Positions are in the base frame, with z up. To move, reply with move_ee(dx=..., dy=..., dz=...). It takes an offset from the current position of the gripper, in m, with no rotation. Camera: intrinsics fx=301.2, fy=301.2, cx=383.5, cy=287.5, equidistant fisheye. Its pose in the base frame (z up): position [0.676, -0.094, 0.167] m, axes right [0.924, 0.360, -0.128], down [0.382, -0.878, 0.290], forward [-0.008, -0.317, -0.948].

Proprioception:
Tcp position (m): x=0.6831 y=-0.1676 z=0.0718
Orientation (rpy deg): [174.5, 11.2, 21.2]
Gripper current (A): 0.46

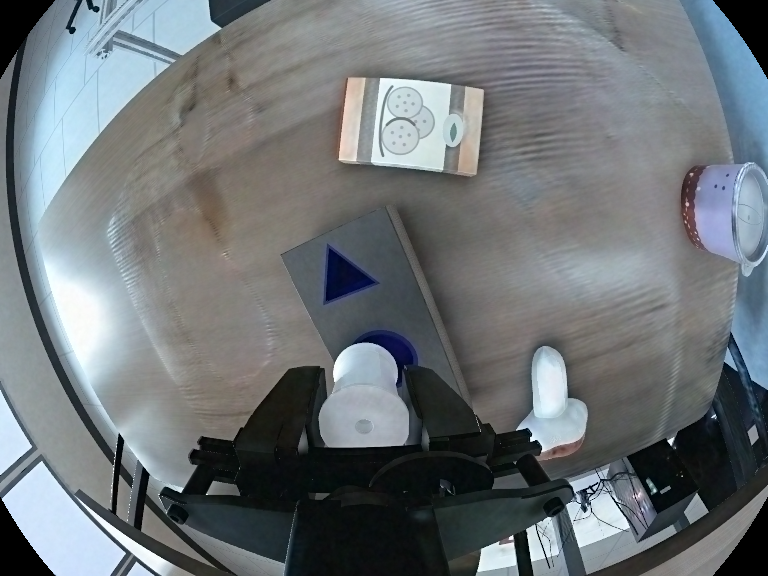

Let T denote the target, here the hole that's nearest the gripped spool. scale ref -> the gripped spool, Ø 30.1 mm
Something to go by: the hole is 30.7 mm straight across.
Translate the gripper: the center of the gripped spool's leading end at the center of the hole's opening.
move_ee(dx=0.0063, dy=0.0021, dz=-0.0119)
